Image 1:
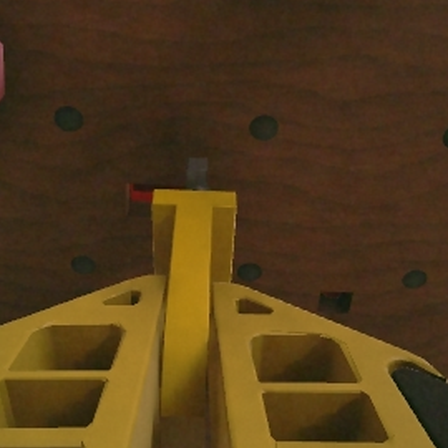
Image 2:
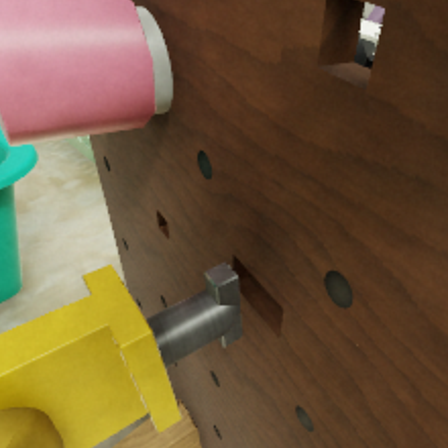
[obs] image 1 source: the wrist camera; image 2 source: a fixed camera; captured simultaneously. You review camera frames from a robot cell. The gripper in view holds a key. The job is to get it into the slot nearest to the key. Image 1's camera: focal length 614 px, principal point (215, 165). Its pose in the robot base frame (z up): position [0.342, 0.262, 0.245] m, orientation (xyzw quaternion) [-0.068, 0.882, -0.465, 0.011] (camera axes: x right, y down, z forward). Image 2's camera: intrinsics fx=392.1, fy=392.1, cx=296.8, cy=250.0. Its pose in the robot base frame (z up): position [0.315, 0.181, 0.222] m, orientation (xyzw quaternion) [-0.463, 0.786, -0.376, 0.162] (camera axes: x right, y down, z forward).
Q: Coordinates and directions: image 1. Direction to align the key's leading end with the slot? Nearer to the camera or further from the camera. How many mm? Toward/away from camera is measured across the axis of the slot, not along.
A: further, 10.9 mm
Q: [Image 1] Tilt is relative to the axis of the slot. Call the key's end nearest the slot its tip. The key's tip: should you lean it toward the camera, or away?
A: away
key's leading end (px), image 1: (197, 188)
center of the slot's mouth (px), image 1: (166, 201)
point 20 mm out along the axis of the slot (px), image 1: (158, 262)
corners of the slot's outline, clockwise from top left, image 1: (125, 183), (208, 187), (206, 219), (126, 215)
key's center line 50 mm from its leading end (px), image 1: (183, 421)
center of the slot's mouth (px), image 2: (256, 295)
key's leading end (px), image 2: (235, 301)
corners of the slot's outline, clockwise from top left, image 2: (233, 254), (284, 310), (280, 338), (233, 283)
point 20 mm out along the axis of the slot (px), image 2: (163, 339)
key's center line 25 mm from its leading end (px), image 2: (77, 384)
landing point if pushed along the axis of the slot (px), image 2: (280, 280)
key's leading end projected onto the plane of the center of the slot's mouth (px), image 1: (198, 163)
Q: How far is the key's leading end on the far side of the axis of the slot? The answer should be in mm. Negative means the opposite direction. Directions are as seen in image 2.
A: -12.5
